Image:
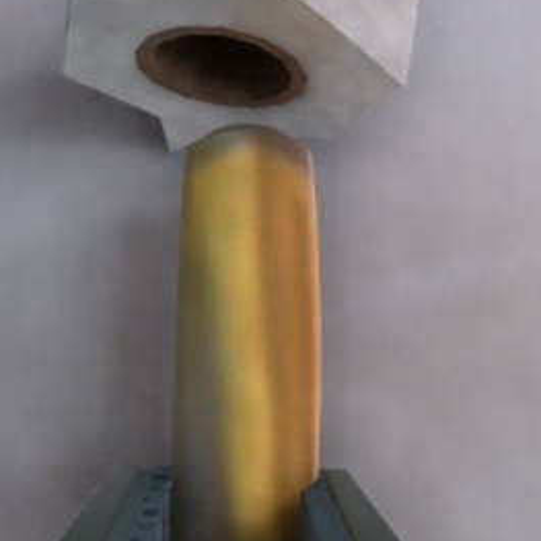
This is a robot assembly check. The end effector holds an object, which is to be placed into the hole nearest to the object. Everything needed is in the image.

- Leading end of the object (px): [251, 139]
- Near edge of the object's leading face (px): [257, 117]
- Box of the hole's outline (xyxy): [149, 34, 290, 101]
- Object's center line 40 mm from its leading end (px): [234, 442]
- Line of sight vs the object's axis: 65°
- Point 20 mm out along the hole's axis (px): [188, 210]
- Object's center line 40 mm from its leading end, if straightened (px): [192, 437]
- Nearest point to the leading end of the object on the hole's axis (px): [208, 118]
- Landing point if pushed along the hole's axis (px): [261, 93]
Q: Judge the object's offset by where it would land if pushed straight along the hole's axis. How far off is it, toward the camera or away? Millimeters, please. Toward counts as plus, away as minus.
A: -4.3 mm
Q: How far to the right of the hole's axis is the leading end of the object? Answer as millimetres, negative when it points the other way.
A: +5.6
